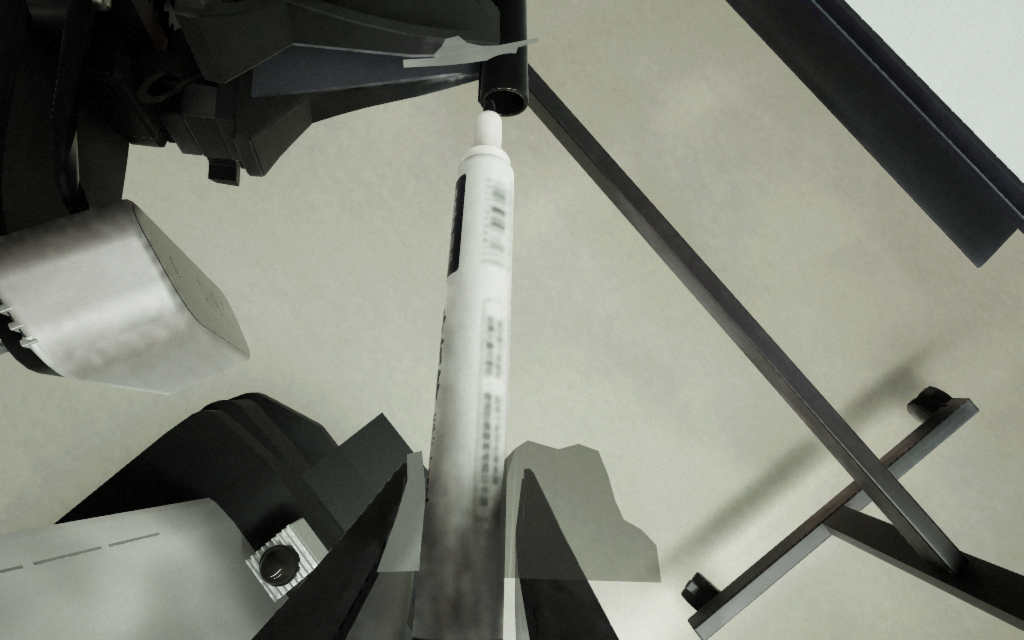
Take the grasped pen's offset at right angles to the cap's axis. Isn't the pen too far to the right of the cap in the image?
No
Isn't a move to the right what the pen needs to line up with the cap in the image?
Yes
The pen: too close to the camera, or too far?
Too close
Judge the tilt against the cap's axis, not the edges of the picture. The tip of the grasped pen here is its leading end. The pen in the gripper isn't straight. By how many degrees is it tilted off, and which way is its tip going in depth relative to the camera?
15°, tip away from the camera
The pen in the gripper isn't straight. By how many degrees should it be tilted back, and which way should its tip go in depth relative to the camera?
15°, tip toward the camera
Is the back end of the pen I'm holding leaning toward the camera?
Yes.
